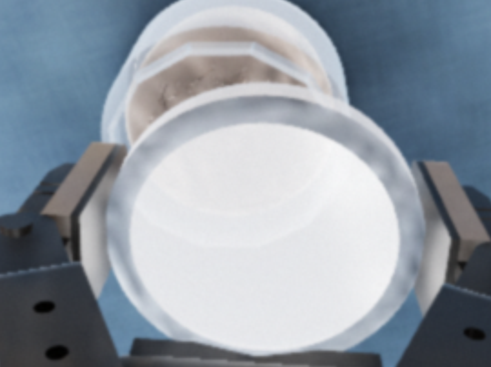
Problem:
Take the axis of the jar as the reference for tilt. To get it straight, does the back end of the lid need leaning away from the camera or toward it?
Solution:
Away from the camera
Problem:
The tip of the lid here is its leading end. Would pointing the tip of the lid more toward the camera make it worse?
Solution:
No
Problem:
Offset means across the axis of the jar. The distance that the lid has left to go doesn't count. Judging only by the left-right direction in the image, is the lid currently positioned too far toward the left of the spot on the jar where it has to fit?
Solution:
No
